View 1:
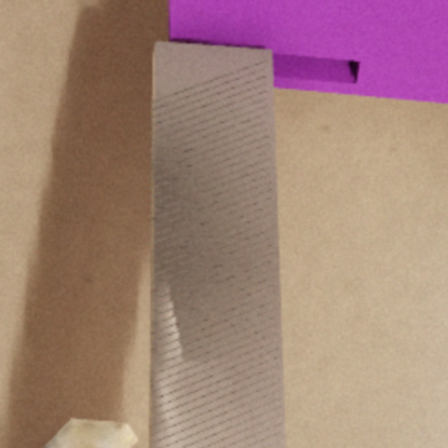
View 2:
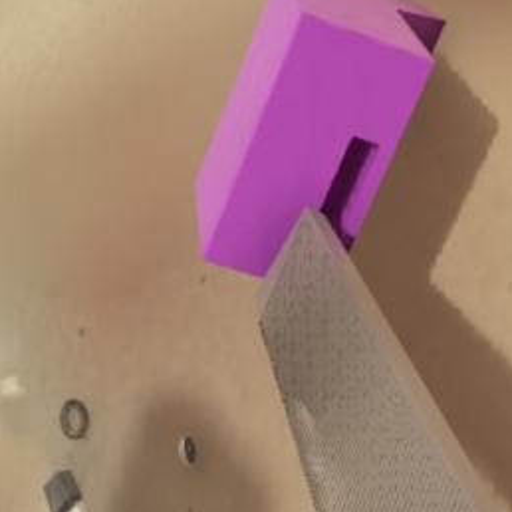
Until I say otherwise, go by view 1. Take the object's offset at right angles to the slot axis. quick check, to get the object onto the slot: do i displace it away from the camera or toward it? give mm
away from the camera, 5.6 mm
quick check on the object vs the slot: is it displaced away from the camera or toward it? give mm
toward the camera, 5.6 mm
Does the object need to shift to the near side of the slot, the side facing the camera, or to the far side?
far
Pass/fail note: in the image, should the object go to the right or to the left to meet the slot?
To the right
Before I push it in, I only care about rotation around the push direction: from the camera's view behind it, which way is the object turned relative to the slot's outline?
Clockwise
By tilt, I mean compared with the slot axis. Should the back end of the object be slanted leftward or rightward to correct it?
It should be slanted leftward.
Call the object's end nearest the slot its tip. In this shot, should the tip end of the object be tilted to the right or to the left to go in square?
It should be tilted to the right.
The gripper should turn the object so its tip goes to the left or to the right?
So the tip goes to the right.
